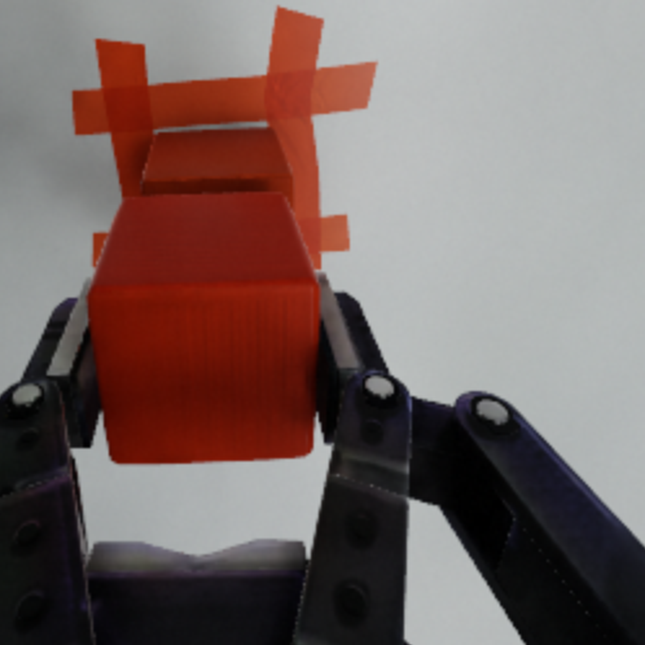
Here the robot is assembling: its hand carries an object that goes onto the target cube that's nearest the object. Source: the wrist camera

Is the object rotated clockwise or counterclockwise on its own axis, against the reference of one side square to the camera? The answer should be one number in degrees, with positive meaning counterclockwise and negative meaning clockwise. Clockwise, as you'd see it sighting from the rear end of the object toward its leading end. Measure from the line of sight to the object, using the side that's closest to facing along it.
3
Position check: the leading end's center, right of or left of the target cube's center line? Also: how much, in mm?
Left, 4.2 mm
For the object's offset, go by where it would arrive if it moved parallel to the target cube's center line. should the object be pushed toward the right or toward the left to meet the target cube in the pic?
toward the right
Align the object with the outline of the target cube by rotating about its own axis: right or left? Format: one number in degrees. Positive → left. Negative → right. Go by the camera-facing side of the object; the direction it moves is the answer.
1
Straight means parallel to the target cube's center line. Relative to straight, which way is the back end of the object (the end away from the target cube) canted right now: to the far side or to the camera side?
Camera side
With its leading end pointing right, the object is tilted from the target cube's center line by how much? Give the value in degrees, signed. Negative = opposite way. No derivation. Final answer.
0
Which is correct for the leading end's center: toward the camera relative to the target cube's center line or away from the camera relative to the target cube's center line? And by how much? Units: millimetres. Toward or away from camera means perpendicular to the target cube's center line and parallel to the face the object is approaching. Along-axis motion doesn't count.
Away, 1.2 mm
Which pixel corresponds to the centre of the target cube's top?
[220, 246]
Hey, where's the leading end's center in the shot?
[207, 266]
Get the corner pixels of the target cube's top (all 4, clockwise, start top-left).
[138, 181], [295, 174], [292, 304], [152, 309]
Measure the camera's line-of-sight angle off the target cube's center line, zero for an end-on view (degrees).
31 degrees
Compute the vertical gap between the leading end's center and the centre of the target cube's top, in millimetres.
9.9 mm
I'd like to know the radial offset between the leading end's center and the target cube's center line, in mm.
4.4 mm
